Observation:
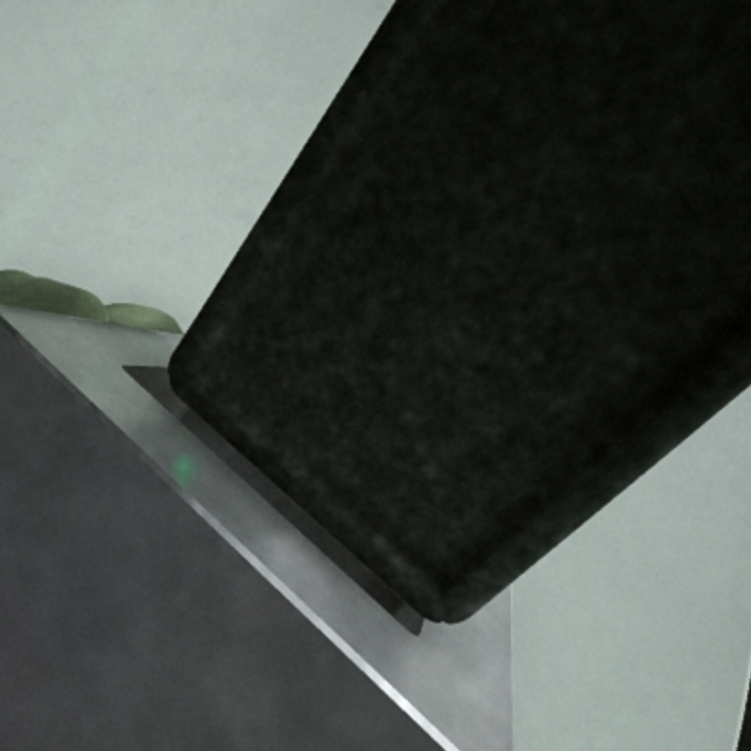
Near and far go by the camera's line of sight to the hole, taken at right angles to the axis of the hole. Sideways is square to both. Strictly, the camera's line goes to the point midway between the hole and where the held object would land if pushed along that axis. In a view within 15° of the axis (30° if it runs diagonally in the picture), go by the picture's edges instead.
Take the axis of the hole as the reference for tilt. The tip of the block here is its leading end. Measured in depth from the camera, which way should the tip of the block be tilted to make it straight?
Toward the camera
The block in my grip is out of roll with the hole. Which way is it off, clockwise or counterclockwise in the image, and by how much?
Counterclockwise, by 2°.
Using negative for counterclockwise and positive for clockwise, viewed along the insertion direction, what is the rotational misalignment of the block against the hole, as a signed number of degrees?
-2°
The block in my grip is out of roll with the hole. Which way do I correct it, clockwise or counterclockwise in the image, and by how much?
Clockwise, by 2°.
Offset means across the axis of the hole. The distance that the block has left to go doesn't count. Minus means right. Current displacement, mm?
-3.3 mm
